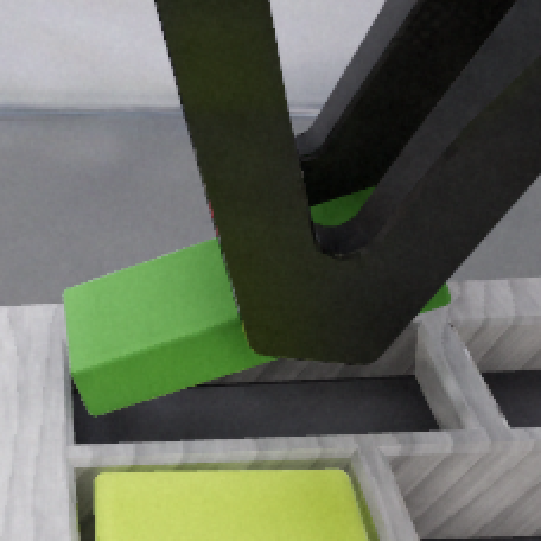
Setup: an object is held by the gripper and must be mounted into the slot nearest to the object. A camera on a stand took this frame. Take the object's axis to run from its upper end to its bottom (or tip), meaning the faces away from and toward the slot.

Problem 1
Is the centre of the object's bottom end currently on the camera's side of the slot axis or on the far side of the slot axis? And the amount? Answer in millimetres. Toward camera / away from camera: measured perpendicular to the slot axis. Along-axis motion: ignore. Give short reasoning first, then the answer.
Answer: Bottom at [251, 320], slot at [251, 380]
Gap along the axis ≈ 8.7 mm
Pushed straight in, it lands at [251, 379]
Its miss has a component of 1.5 px away from the camera
Scale that way ≈ 4.66 px/mm
Offset = 1.5 / 4.66 = 0.3 mm
Answer: far side, 0.3 mm
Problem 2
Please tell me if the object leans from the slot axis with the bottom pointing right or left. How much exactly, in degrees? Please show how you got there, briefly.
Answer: Bottom at [251, 320]
10 mm back along its center line: [225, 255]
If it were straight, that would be at [251, 250]
The difference has a component of 25.7 px left
At about 8.68 px/mm, that's 25.7 / 8.68 = 3.0 mm
Its upper end leans asin(3.0 / 10) = 17° that way, so its bottom points right
Answer: right, 17°
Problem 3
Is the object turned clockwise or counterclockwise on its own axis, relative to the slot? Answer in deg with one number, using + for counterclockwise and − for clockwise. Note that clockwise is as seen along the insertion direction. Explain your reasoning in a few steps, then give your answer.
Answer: Across its bottom, its midline runs from [85, 374] to [429, 263]
Matched to the slot, that would run from [85, 371] to [430, 265]
So it's rolled about 2° counterclockwise
Answer: 2
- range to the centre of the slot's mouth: 16.7 cm
